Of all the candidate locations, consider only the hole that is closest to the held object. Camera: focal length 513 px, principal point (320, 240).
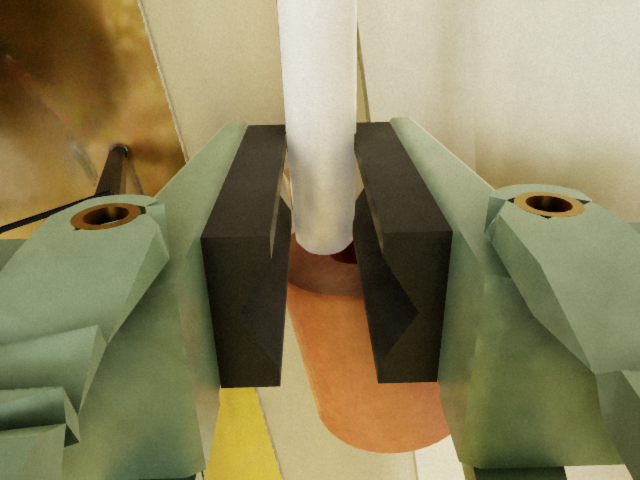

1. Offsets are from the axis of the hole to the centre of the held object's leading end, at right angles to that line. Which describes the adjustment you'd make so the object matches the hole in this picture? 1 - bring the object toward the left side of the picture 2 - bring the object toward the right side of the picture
2
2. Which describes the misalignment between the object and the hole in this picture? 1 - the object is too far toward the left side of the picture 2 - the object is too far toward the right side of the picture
1
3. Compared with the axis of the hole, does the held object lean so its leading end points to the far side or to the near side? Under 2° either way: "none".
Far side
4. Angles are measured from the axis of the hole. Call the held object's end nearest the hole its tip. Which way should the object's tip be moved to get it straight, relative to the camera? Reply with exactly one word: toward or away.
toward
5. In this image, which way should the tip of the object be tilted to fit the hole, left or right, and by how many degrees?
Right, 9 degrees
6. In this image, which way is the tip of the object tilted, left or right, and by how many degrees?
Left, 9 degrees
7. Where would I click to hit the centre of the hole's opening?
(366, 241)
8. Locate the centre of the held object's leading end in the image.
(325, 241)
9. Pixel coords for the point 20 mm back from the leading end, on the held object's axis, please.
(322, 152)
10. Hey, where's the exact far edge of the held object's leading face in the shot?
(323, 226)
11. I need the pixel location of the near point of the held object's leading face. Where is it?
(327, 258)
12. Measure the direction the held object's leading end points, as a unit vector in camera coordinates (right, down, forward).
[0.04, 0.84, 0.54]
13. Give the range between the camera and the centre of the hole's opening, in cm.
10.8 cm
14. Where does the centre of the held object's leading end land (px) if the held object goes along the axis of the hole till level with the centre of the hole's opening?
(327, 249)
